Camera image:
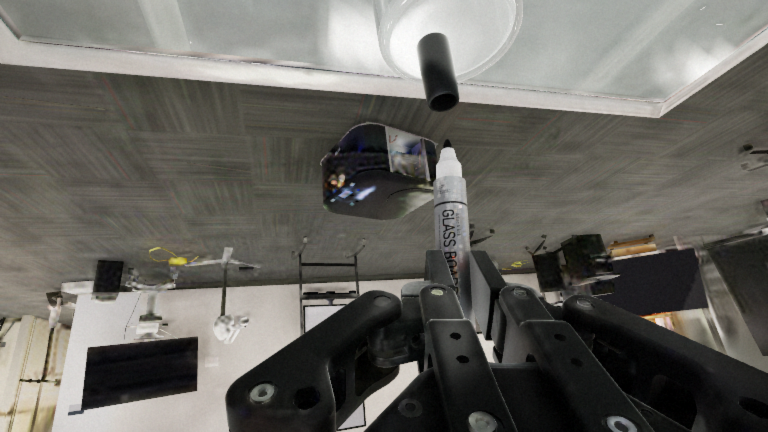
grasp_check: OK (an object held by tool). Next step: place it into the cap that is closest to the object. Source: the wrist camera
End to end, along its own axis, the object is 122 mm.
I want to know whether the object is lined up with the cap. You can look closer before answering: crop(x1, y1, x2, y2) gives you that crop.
crop(390, 50, 530, 190)
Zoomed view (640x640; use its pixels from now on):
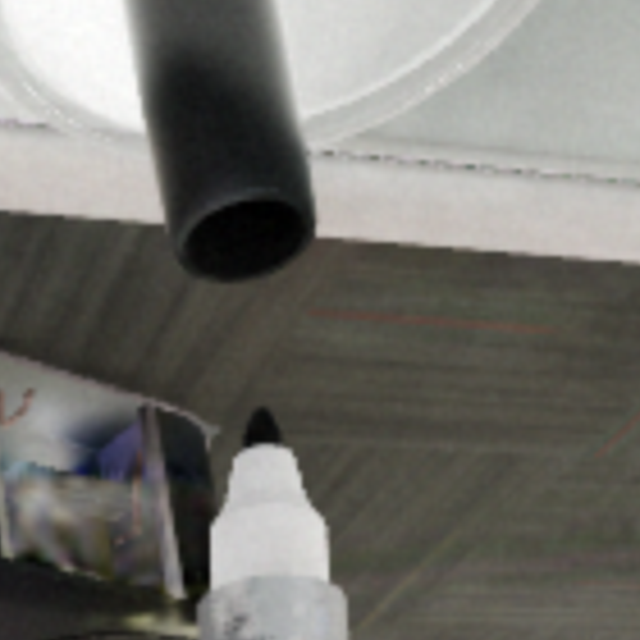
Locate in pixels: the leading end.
(260, 409)
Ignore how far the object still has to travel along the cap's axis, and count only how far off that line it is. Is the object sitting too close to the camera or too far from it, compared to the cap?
Too far
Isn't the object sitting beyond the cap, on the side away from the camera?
Yes
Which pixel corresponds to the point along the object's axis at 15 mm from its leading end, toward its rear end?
(267, 529)
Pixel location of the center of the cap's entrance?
(245, 239)
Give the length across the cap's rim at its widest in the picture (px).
125
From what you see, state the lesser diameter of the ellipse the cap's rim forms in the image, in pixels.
74
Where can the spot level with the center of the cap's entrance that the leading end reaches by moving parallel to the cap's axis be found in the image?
(239, 293)
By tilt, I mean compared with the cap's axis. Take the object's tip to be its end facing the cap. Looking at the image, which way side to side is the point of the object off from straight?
Right
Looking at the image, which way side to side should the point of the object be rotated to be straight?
Left
